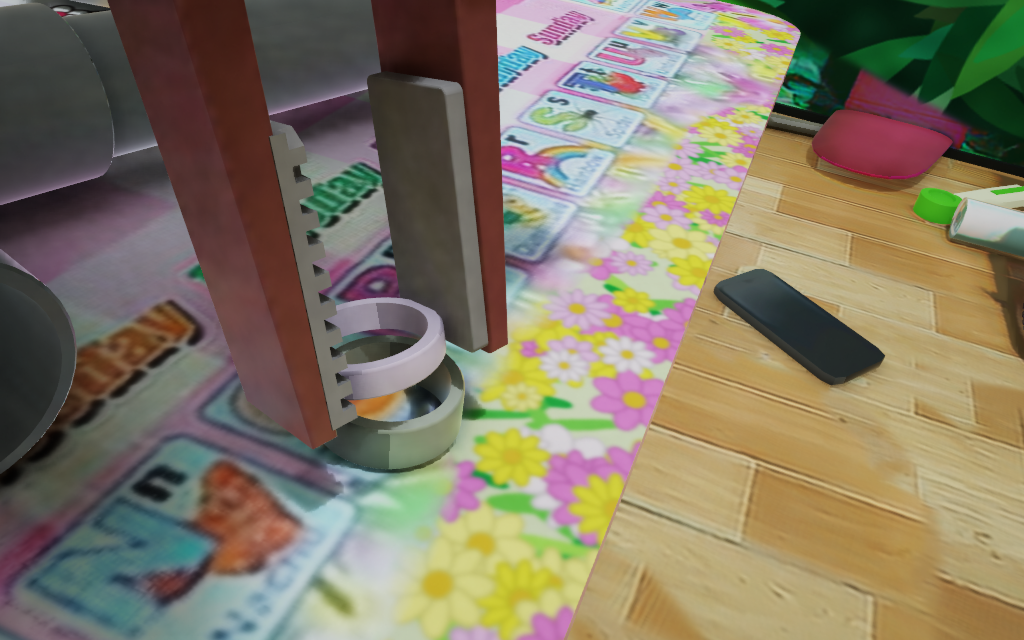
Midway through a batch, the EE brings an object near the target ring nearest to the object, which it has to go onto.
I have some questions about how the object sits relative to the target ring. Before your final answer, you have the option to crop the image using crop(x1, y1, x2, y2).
crop(220, 200, 580, 560)
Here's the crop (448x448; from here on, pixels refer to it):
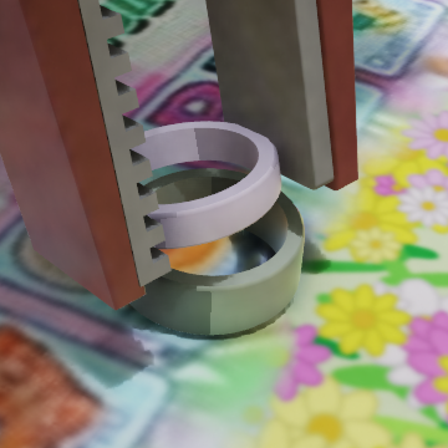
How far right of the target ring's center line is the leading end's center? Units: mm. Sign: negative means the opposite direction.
-3
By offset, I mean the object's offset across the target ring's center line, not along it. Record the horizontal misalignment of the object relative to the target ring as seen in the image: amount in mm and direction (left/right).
3 mm left
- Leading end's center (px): [186, 197]
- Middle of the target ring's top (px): [211, 223]
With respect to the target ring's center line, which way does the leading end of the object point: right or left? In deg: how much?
11° right
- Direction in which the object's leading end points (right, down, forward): [0.08, 0.88, 0.46]
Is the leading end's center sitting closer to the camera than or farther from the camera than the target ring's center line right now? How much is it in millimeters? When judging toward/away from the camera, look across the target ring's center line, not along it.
2 mm closer
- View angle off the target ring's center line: 50°
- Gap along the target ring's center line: 6 mm
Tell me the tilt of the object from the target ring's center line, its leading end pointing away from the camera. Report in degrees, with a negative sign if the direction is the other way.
-9
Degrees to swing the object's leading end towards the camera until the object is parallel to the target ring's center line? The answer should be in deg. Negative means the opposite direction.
-9
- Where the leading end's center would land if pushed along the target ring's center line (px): [185, 233]
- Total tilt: 14°
